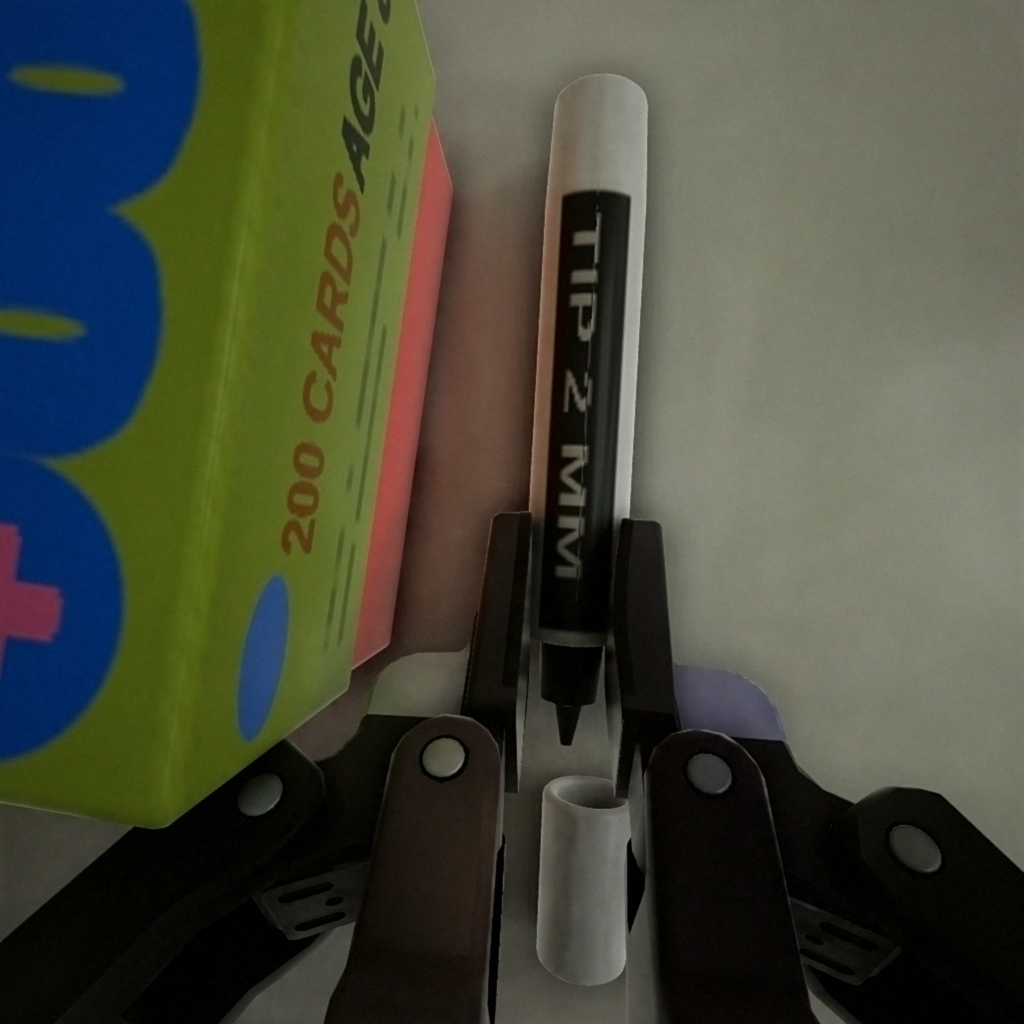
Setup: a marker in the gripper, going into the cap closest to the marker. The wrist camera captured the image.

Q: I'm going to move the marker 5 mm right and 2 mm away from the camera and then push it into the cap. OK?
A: No. Tilt the marker's back end 2 deg away from the camera, pivoting on its leading end. Then make that move, and slide it straight in.
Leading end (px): x=566, y=743
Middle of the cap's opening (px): x=591, y=792
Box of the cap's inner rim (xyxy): [556, 778, 626, 807]
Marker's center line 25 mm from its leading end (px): x=574, y=597
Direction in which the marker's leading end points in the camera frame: [-0.05, 1.00, 0.00]
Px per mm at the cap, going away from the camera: 2.2
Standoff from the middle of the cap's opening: 8 mm
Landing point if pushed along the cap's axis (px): x=562, y=792
